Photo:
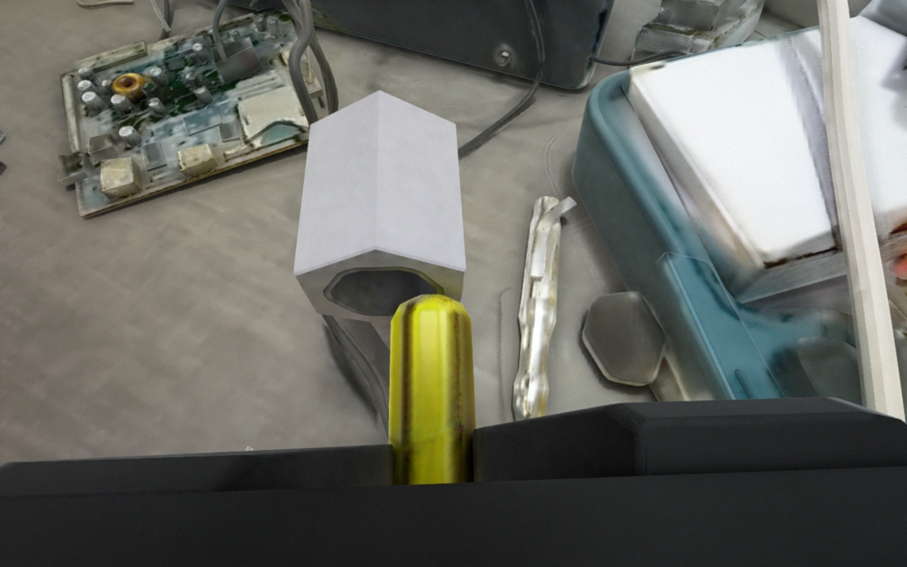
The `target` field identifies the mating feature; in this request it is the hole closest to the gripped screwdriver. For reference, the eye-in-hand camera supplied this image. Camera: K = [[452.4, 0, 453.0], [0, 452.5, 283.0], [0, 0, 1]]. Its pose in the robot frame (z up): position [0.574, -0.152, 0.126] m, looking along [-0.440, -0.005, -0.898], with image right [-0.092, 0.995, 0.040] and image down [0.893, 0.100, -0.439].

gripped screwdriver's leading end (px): (430, 297)
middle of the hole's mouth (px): (385, 294)
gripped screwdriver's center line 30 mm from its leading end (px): (433, 424)
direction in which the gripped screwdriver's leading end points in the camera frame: [-0.04, -0.97, 0.22]
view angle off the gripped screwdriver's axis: 79°
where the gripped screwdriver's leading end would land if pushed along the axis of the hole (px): (430, 293)

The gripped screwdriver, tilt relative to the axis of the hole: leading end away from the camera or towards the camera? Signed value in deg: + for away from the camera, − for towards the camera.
-13

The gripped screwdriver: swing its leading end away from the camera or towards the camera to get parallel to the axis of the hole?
away

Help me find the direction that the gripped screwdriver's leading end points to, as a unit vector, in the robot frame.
[-0.96, -0.14, 0.23]

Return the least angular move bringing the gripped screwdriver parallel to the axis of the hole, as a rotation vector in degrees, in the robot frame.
[2, -13, 0]
